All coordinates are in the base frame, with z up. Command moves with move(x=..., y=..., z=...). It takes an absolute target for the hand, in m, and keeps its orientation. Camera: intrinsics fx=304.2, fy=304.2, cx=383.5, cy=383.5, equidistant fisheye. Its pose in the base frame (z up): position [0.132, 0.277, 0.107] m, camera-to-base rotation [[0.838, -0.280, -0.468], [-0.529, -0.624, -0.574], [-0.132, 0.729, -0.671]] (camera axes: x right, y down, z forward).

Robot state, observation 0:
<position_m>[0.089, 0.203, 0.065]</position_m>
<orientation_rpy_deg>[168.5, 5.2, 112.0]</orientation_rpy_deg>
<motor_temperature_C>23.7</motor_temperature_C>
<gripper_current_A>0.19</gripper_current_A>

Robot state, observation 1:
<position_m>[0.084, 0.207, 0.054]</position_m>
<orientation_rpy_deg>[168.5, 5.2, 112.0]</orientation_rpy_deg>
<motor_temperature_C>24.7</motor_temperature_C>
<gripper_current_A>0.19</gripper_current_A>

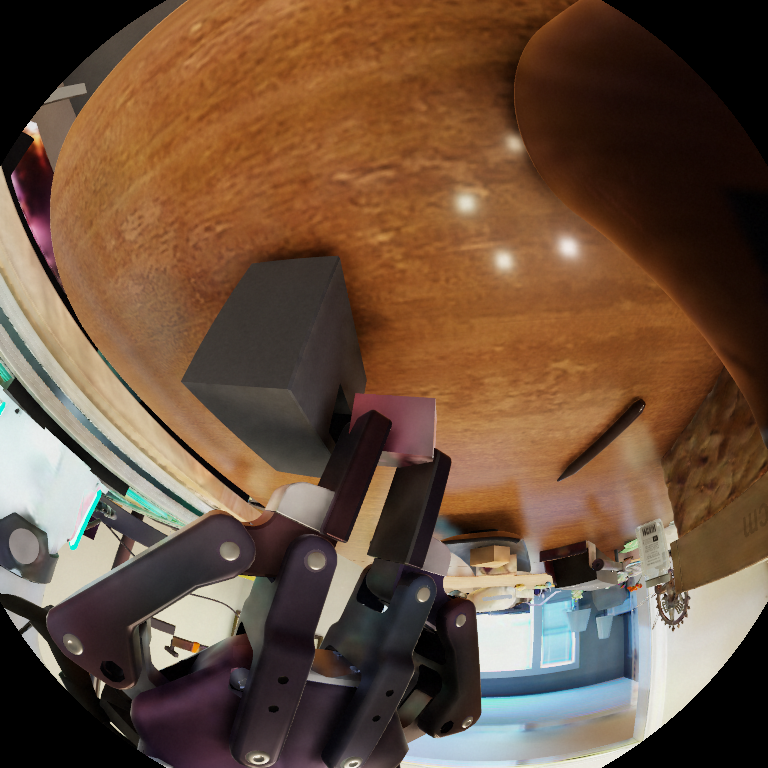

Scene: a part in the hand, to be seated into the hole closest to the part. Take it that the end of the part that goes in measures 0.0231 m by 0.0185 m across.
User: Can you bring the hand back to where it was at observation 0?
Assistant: move(x=0.089, y=0.203, z=0.065)

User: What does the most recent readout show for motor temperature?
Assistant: 24.7 C
